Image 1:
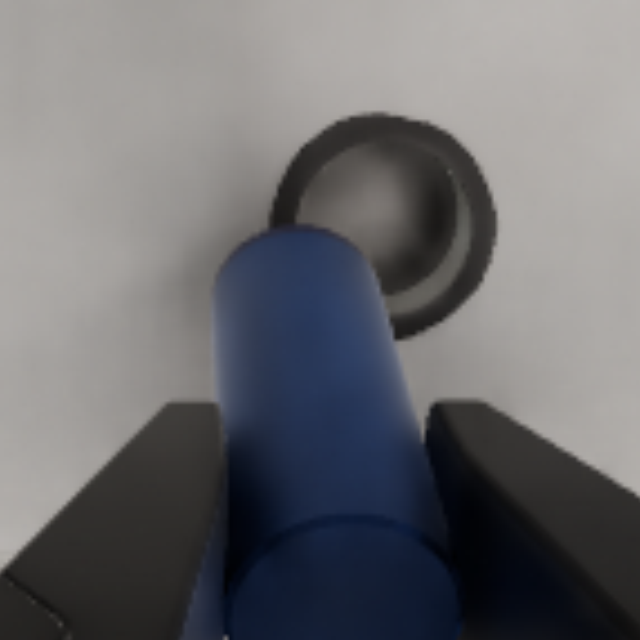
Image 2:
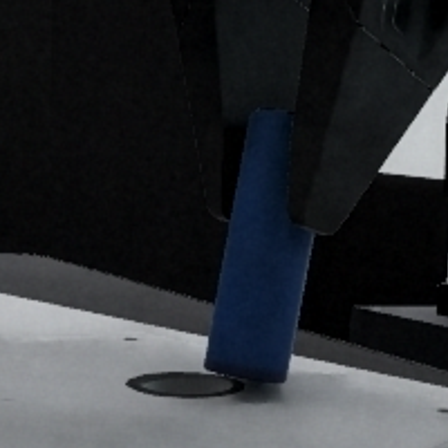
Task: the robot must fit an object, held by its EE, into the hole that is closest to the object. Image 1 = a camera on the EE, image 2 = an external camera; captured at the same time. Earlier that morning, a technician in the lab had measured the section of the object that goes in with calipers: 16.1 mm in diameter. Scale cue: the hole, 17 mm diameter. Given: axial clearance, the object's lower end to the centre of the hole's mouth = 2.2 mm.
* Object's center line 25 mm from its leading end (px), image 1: (316, 430)
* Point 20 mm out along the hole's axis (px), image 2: (190, 280)
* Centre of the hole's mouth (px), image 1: (385, 229)
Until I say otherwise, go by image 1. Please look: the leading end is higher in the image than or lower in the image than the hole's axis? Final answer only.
Lower
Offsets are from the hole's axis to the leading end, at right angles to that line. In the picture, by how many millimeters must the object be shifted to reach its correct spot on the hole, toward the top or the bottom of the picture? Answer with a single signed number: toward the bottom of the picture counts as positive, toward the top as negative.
-6.6 mm
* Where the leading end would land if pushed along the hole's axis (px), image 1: (293, 295)
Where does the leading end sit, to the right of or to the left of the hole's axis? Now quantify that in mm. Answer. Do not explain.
8.6 mm left
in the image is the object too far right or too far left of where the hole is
too far left
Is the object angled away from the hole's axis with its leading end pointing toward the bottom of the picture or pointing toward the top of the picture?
Up
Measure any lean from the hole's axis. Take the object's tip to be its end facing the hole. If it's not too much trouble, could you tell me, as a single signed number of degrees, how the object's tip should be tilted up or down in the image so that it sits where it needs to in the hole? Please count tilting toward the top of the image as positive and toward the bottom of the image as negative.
-11°
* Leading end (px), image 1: (295, 301)
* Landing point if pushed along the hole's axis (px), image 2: (244, 387)
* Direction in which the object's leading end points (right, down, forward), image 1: [0.01, -0.49, 0.87]
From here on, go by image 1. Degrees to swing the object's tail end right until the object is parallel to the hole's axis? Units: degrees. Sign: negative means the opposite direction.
0
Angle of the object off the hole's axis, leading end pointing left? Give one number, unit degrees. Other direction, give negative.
0
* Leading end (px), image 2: (245, 376)
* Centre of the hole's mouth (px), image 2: (187, 383)
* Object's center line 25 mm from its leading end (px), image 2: (268, 250)
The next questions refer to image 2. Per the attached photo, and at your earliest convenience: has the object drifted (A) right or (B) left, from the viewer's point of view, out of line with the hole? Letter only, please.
A
